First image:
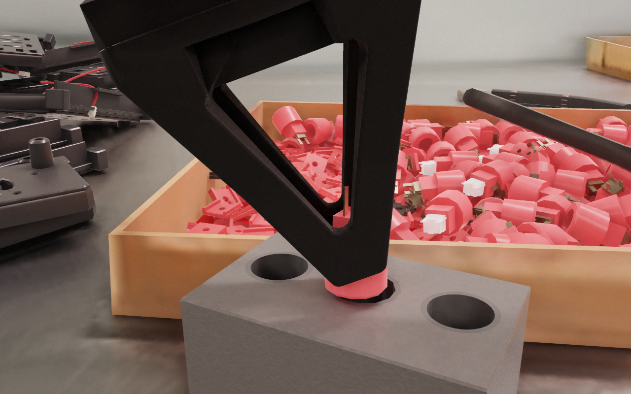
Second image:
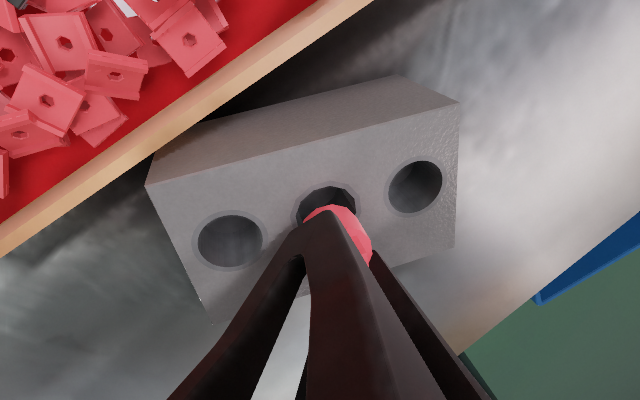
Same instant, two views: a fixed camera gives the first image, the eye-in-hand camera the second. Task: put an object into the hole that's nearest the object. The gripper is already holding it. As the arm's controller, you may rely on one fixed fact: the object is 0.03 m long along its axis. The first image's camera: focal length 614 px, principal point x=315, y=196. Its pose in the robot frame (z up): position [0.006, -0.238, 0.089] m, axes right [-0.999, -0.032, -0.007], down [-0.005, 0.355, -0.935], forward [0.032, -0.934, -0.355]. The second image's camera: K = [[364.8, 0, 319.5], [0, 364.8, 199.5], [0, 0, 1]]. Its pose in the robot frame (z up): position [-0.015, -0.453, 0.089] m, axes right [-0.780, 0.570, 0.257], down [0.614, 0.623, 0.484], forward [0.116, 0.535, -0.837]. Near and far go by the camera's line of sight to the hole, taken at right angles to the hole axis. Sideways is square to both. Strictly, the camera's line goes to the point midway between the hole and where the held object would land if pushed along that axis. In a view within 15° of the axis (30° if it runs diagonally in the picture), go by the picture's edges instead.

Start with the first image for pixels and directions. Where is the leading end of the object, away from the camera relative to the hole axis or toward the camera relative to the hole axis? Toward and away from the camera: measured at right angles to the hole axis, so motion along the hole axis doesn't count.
toward
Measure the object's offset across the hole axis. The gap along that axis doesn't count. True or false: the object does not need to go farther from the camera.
False
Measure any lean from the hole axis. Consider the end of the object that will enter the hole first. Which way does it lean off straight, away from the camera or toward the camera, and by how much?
Toward the camera, 5°
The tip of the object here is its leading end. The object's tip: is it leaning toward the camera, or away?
toward
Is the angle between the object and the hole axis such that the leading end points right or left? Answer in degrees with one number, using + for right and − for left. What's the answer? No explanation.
0
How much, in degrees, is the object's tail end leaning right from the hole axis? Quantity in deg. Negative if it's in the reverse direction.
0
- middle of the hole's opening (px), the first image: x=363, y=287
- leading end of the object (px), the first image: x=355, y=286
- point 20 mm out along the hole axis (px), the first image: x=365, y=222
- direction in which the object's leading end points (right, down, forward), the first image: [0.00, 0.96, 0.28]
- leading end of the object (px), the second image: x=328, y=229
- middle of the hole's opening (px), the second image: x=326, y=214
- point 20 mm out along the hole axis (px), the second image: x=349, y=256
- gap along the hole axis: 2 mm
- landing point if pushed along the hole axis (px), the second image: x=326, y=226
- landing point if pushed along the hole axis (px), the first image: x=355, y=293
